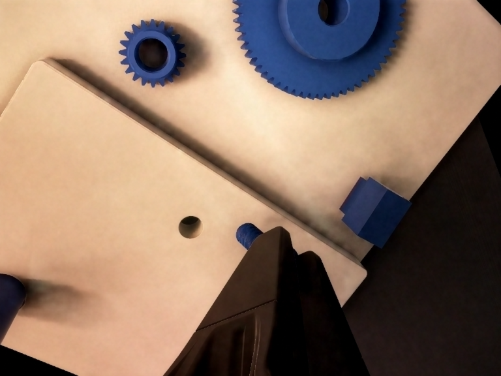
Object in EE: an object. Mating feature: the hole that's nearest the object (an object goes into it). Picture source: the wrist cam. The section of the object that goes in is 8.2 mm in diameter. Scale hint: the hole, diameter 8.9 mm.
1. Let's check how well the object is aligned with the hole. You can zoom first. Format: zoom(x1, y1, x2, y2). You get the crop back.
zoom(140, 100, 350, 310)
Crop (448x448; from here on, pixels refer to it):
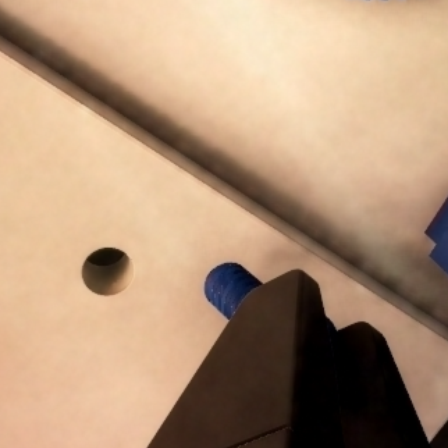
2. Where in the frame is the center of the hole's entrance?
[108, 272]
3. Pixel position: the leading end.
[225, 283]
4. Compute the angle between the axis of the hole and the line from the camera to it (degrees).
23 deg
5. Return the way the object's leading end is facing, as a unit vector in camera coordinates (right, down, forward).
[-0.41, -0.28, 0.87]
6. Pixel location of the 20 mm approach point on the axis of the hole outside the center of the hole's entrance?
[115, 319]
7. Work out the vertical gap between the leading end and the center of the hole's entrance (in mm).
11.3 mm
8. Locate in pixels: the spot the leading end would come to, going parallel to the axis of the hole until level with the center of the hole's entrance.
[214, 258]
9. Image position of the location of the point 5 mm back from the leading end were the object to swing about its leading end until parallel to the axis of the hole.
[230, 295]
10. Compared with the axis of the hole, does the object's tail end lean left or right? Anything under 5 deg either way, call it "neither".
Right
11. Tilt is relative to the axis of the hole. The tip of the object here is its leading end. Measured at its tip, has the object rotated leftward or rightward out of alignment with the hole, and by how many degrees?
Leftward, 13°
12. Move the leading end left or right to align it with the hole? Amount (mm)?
Left, 18.8 mm
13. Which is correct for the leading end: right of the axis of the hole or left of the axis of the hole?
Right
